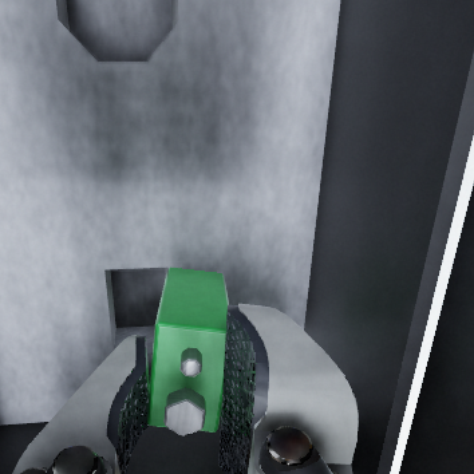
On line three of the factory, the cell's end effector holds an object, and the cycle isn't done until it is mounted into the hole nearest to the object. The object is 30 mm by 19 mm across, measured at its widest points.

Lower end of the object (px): (191, 311)
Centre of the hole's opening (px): (139, 313)
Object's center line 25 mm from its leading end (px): (190, 340)
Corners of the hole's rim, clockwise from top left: (104, 269), (168, 266), (171, 352), (113, 355)
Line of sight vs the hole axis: 23 degrees
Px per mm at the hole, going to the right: 2.9
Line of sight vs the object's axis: 21 degrees
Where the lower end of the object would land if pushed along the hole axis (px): (190, 308)
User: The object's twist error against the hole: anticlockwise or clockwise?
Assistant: The twist error is clockwise.
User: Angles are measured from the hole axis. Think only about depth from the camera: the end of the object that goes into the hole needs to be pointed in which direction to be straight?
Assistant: Toward the camera
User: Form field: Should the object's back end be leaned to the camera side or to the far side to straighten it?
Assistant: The back end should be leaned 3° to the far side.
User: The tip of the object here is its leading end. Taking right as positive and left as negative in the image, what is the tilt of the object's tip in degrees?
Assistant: 7°
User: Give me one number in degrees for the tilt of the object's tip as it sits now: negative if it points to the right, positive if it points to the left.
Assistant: -7°
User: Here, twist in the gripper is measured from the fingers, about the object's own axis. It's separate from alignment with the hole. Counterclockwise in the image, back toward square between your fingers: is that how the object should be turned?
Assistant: Yes
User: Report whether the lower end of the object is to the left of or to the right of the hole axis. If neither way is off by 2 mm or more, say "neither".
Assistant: Right
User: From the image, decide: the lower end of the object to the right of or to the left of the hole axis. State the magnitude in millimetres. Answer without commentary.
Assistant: Right, 18 mm
